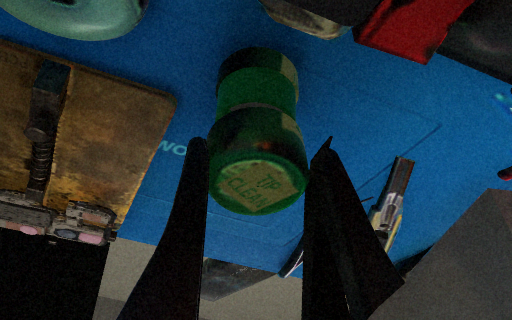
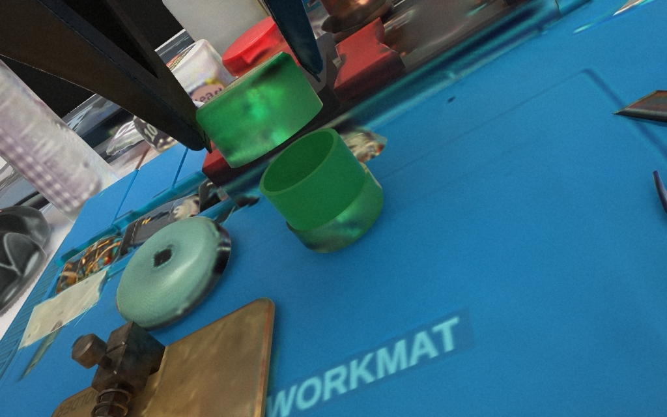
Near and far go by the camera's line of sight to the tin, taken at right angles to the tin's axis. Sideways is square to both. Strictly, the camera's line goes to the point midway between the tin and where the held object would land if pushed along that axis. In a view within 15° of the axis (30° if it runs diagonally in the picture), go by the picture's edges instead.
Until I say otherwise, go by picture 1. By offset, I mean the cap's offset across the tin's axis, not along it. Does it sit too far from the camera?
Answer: No.
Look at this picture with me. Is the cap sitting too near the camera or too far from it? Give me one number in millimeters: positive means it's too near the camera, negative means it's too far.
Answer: +2.1 mm
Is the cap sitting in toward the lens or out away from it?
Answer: in
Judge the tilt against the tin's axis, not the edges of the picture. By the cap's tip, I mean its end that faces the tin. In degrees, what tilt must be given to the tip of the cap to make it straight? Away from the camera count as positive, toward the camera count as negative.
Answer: -10°
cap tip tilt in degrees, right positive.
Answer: -5
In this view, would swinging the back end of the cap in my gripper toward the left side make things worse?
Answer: No
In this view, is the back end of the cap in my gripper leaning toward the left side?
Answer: No
